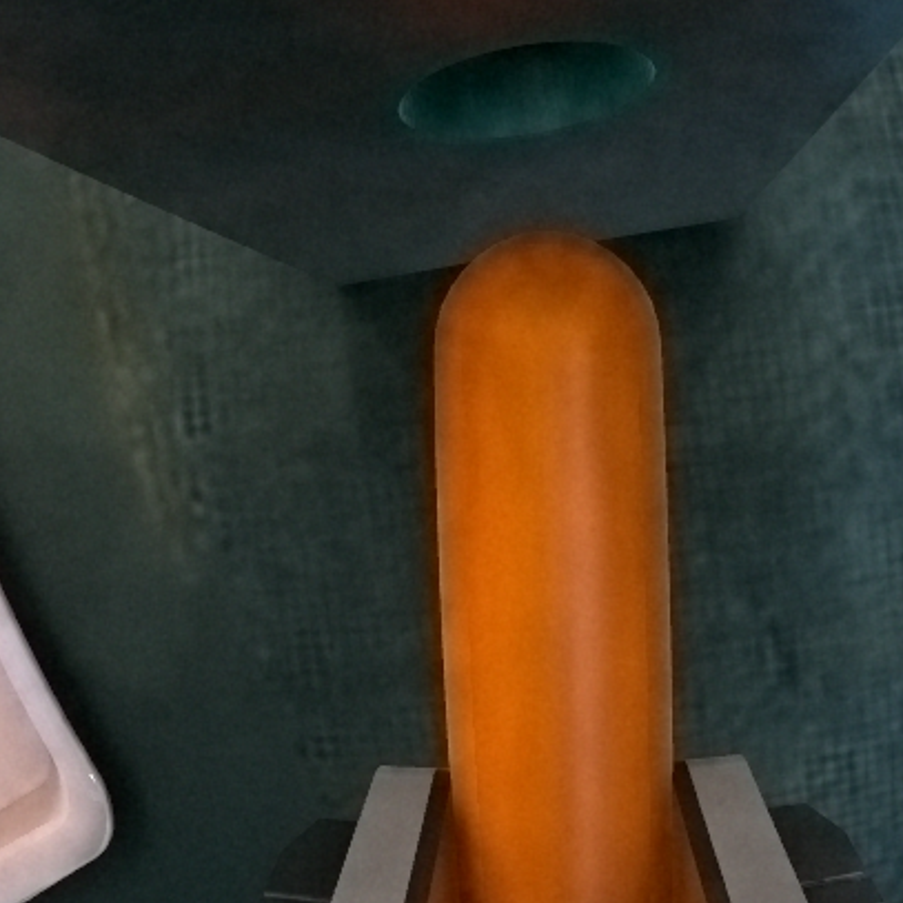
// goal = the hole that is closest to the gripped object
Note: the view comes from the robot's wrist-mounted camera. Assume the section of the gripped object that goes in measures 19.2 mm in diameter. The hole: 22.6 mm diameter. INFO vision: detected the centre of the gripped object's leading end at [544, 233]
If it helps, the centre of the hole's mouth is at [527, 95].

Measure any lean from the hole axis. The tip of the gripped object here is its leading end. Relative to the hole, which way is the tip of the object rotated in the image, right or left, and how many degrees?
Right, 8 degrees
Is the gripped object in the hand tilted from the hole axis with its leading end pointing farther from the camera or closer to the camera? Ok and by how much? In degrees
Farther, 4°
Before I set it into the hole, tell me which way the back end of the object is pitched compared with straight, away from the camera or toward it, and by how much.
Toward the camera by 4°
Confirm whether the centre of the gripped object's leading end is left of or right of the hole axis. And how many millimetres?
0 mm
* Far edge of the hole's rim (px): [533, 133]
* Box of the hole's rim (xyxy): [399, 41, 654, 138]
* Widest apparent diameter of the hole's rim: 259 px
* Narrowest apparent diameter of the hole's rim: 88 px
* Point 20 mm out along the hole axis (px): [566, 324]
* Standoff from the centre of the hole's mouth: 12 mm
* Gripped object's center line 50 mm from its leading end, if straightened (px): [641, 788]
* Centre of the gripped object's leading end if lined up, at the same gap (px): [550, 228]
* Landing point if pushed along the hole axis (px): [523, 102]
